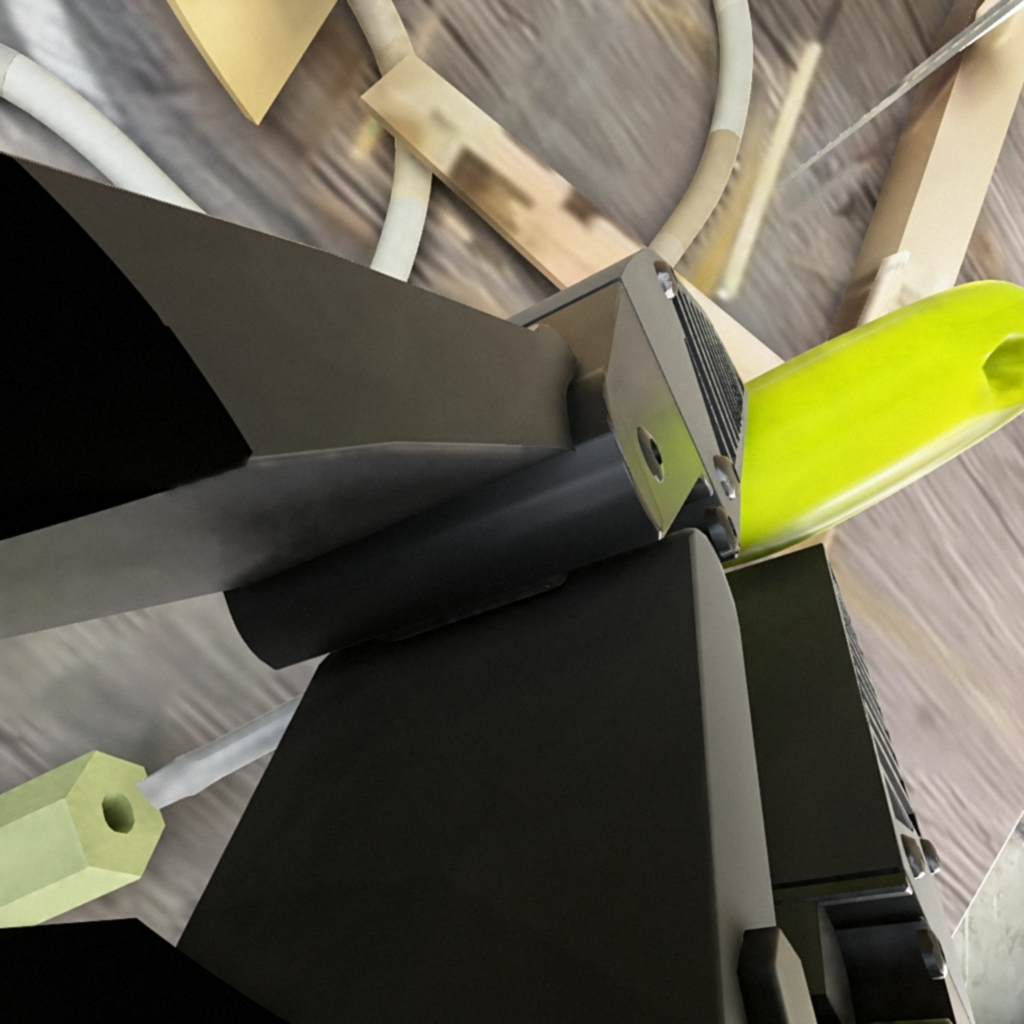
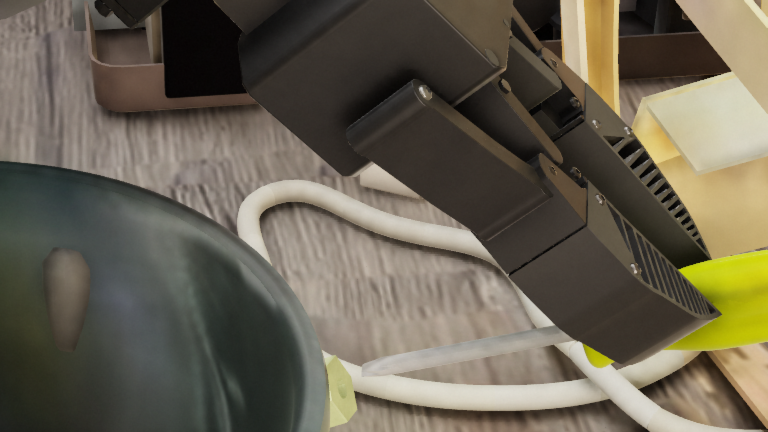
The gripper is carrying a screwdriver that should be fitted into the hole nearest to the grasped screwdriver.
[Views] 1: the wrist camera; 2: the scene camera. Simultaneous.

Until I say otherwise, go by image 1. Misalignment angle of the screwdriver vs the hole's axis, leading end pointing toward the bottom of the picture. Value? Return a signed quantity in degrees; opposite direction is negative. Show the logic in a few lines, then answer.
Leading end at [146, 797]
50 mm back along its center line: [426, 649]
If it were straight, that would be at [424, 668]
The difference has a component of 18.0 px toward the top of the picture
At about 6.53 px/mm, that's 18.0 / 6.53 = 2.8 mm
Its rear end leans asin(2.8 / 50) = 3° that way, so its leading end points toward the bottom of the picture
=> 3

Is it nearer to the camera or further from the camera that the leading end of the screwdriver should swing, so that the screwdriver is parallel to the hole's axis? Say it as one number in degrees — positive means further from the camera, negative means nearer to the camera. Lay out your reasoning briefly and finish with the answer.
Leading end at [146, 797]
50 mm back along its center line: [426, 649]
If it were straight, that would be at [424, 668]
The difference has a component of 12.0 px further from the camera
At about 1.97 px/mm, that's 12.0 / 1.97 = 6.1 mm
Its rear end leans asin(6.1 / 50) = 7° that way, so its leading end points nearer to the camera
=> 7

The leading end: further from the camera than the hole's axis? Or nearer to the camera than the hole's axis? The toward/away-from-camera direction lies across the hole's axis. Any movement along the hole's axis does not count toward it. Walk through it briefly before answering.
Image 1: leading end at [146, 797], hole at [118, 812]
Image 2: leading end at [362, 370], hole at [341, 388]
Let g be the gap along the axis, d the offset away from image 1's camera, and s the offset downward in image 1
s ≈ -0.4 mm
In image 1 it looks 4.3 mm out along the axis: 0.78 g + 0.63 d = 4.3
In image 2 it looks -3.5 mm across the axis (down is positive): 0.97 d + 0.24 s = -3.5
Solving: g = 8.3 mm, d = -3.5 mm
=> Nearer
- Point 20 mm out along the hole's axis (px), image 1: [221, 765]
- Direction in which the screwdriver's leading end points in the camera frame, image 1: [-0.88, 0.47, -0.01]
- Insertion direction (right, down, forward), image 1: [-0.89, 0.43, 0.12]
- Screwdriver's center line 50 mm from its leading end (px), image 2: [518, 341]
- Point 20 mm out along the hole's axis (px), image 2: [399, 371]
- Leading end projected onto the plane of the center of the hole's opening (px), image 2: [338, 377]
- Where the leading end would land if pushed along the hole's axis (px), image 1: [102, 817]

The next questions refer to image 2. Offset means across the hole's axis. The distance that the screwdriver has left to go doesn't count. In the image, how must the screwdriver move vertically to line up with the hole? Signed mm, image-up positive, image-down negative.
-3.5 mm
